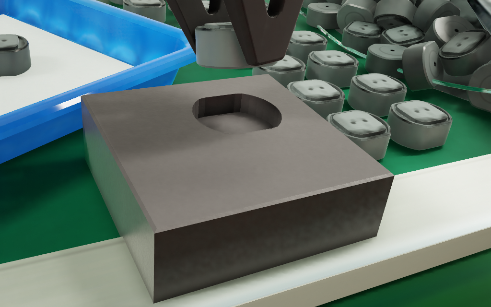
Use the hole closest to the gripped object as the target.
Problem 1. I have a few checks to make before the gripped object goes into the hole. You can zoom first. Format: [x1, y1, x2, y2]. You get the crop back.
[130, 0, 330, 200]
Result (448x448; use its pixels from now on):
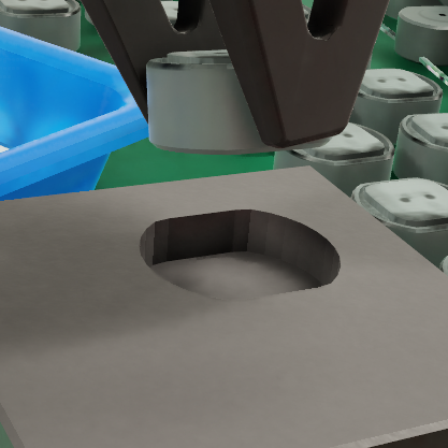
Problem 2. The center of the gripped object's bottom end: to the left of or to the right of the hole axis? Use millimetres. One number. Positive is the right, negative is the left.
-1.5
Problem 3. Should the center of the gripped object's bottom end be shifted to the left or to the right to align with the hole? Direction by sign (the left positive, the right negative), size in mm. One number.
-1.5
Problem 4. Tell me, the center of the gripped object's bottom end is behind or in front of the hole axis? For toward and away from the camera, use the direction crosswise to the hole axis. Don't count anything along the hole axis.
in front
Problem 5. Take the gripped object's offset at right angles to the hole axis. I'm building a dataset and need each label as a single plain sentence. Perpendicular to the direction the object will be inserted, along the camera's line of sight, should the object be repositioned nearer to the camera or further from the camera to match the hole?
It should be repositioned further from the camera.
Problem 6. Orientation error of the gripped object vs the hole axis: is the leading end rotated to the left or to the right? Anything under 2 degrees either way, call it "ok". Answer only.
right
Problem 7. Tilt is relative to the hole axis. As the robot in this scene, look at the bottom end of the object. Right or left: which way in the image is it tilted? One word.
right
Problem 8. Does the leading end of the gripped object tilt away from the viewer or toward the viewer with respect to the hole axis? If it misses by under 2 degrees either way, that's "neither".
toward
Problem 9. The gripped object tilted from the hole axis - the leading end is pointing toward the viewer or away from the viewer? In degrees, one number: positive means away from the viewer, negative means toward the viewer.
-15
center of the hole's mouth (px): [240, 251]
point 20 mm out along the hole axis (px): [252, 135]
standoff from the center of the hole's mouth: 18.8 mm
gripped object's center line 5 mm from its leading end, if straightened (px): [244, 114]
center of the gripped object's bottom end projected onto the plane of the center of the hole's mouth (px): [230, 254]
